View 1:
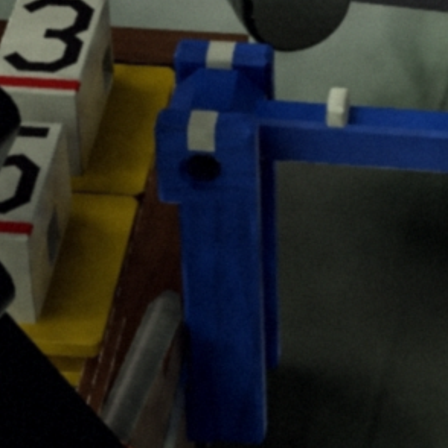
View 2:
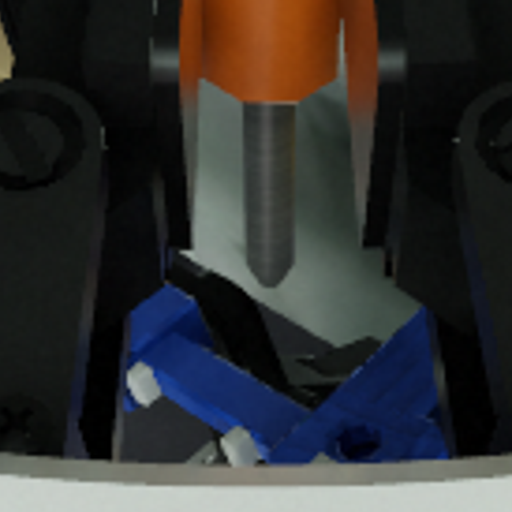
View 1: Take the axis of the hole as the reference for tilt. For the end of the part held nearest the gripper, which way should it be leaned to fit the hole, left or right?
right
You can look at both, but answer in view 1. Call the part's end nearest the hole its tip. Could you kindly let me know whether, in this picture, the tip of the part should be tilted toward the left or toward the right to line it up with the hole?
The tip should be tilted toward the left.
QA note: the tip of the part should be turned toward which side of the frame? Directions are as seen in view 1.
Left
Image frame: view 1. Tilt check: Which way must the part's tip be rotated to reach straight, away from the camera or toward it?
The tip must be rotated 11° away from the camera.
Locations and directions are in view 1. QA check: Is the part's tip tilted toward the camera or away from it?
The tip is tilted 11° toward the camera.
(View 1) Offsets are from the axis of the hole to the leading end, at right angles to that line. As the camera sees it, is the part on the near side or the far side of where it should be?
the near side
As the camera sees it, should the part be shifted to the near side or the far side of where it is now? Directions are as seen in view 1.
the far side
